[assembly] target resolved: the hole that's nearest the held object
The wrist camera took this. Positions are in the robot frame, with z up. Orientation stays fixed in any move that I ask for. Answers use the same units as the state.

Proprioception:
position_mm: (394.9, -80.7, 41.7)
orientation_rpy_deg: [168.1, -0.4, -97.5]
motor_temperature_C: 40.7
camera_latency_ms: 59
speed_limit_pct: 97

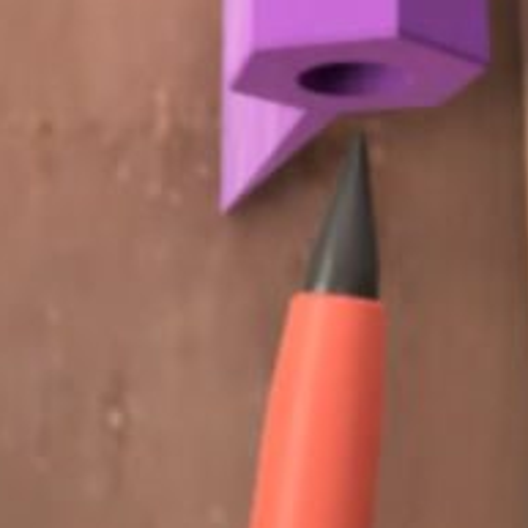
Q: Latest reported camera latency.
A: 59 ms
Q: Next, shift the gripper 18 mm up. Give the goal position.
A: (394.9, -80.7, 59.7)
